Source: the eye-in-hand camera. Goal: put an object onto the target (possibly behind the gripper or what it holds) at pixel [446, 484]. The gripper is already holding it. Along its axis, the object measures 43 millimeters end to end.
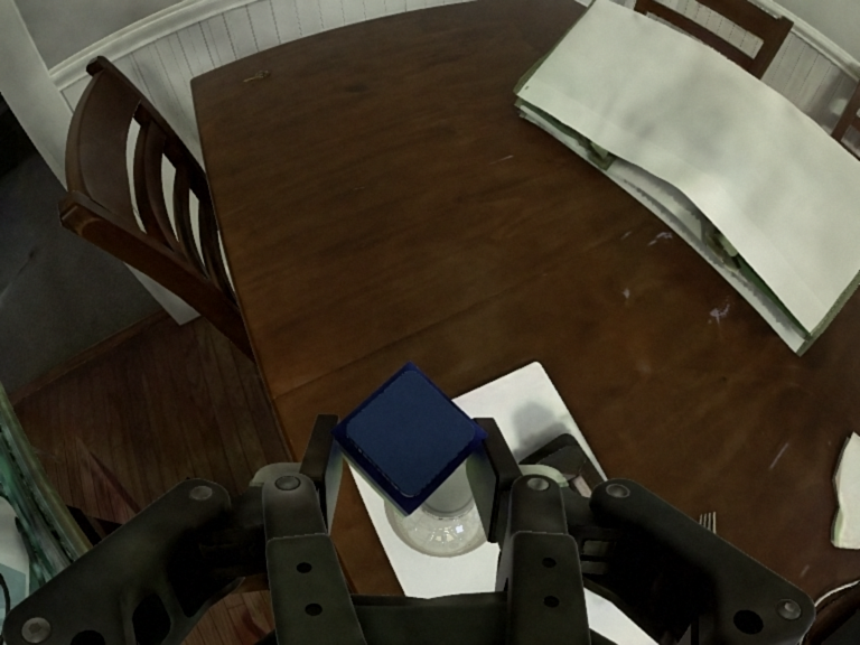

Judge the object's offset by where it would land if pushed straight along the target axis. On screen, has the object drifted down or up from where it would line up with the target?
Up

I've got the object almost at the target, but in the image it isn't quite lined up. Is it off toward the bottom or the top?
top

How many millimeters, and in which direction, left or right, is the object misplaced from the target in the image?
16 mm, left

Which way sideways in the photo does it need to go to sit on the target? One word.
right

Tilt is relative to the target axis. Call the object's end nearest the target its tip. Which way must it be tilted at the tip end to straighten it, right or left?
right

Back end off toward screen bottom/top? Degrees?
Toward screen bottom, 2°

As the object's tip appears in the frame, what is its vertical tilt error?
Tip tilted up

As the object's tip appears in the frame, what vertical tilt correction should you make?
Tip tilted down
